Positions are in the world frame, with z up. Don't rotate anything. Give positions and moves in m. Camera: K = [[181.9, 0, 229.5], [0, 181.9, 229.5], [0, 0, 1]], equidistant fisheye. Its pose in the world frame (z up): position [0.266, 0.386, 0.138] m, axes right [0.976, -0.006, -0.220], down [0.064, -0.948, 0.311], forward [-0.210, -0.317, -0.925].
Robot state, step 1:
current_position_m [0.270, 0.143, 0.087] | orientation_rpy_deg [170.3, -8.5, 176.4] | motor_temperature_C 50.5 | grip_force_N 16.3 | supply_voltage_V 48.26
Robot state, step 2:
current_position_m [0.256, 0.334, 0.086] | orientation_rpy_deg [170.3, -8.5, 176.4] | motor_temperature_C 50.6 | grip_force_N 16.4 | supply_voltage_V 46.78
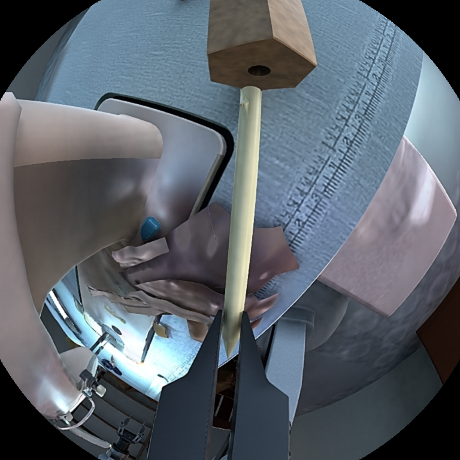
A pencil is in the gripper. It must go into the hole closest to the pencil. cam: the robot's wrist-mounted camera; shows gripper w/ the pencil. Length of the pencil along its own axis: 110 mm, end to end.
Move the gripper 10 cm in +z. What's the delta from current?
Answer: [0.000, 0.000, 0.100]
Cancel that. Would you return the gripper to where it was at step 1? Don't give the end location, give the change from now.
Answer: [0.014, -0.191, 0.001]
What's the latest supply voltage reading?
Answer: 46.78 V
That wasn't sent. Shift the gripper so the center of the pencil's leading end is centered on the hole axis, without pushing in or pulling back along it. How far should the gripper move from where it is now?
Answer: [0.003, 0.000, -0.003]
